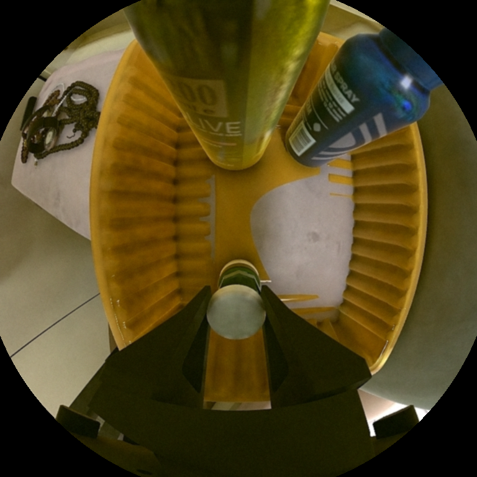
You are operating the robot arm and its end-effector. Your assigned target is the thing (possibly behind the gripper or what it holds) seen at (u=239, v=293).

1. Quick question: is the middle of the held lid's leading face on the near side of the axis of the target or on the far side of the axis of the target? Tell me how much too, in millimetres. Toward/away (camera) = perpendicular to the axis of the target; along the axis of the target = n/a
5.4 mm to the far side
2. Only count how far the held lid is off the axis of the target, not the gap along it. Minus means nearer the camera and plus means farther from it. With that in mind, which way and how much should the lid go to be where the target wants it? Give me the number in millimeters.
-5.4 mm
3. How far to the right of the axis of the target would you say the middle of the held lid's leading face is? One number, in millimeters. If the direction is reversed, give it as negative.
-1.8
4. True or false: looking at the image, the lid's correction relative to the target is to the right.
True
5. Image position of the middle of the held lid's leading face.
[236, 309]
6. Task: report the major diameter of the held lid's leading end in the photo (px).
55
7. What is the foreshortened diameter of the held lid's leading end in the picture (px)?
47
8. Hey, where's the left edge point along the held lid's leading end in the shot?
[208, 309]
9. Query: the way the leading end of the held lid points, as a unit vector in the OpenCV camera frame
[0.00, -0.13, 0.99]
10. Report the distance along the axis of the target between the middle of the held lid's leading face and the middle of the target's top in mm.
11.4 mm
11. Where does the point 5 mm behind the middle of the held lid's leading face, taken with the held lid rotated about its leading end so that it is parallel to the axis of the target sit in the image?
[236, 314]
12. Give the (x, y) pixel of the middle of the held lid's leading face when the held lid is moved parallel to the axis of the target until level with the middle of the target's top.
[236, 300]
